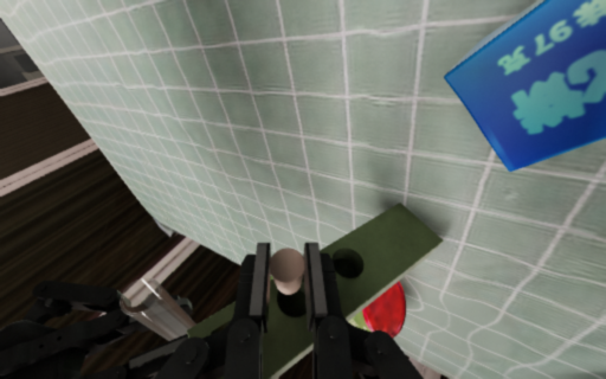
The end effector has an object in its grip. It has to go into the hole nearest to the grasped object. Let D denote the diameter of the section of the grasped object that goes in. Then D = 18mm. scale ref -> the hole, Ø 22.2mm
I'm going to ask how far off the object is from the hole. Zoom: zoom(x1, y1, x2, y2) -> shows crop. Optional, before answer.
zoom(230, 250, 350, 370)
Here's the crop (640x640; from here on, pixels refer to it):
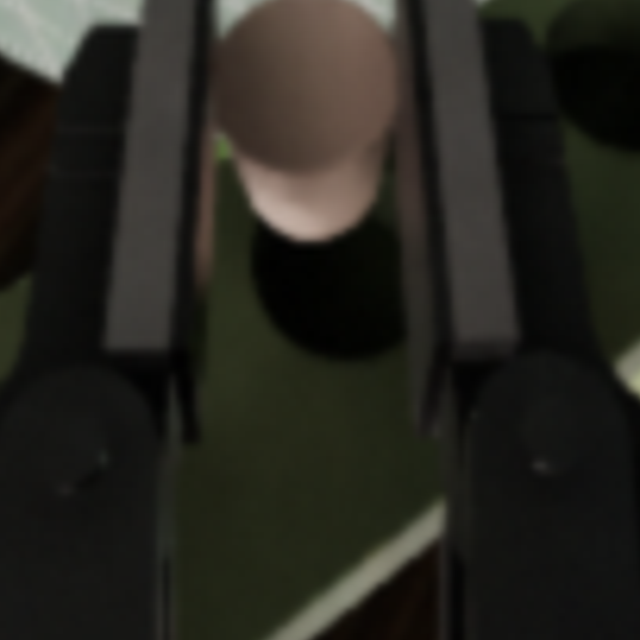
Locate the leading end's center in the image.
(313, 169)
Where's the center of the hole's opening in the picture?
(347, 255)
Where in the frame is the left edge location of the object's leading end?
(245, 162)
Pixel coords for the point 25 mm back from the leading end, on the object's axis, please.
(305, 83)
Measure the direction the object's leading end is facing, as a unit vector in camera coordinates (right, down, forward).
[-0.01, 0.63, 0.77]
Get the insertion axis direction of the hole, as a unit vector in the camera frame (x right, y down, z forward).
[-0.08, 0.67, 0.74]
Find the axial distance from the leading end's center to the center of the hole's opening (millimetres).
6 mm
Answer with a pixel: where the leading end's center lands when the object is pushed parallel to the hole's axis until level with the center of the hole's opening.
(311, 189)
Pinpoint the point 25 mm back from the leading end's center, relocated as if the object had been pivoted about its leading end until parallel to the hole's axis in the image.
(323, 71)
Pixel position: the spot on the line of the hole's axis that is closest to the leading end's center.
(350, 237)
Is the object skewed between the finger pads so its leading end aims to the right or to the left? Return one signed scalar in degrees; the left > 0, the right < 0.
-3
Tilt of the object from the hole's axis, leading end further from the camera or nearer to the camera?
Further
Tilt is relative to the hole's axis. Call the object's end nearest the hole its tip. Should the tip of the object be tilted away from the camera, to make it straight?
No
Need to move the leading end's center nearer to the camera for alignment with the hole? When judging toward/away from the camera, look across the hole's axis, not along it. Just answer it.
Yes
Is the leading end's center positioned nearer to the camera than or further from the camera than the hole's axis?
Further
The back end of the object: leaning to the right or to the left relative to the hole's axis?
Left
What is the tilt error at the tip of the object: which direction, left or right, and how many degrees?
Right, 4°
